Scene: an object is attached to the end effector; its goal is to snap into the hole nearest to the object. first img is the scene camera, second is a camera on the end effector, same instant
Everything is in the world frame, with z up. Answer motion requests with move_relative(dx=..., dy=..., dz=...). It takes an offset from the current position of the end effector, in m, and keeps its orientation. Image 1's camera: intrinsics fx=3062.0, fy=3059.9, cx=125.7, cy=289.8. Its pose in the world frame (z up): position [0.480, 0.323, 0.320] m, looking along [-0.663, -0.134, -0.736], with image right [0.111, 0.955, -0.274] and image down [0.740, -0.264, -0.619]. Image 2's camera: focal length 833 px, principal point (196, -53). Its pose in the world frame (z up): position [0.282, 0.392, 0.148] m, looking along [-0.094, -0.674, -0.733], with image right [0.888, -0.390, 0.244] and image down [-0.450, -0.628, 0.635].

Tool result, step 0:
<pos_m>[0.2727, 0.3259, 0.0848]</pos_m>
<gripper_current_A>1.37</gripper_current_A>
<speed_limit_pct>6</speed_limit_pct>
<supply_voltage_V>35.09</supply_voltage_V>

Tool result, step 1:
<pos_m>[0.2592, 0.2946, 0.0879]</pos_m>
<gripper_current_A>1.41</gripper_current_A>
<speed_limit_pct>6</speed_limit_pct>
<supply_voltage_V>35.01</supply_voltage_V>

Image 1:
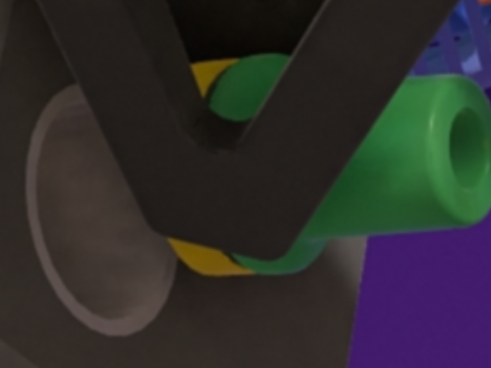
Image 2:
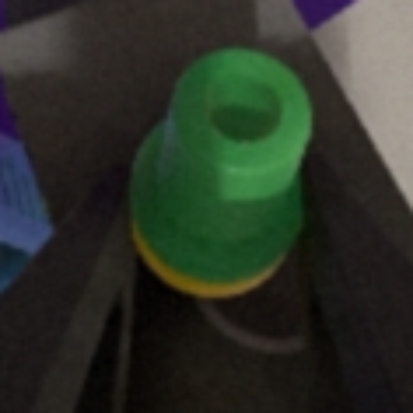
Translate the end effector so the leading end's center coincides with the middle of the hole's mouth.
move_relative(dx=0.0047, dy=-0.0106, dz=0.0032)
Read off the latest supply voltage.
35.01 V
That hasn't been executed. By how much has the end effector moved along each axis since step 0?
[-0.0135, -0.0313, 0.0031]
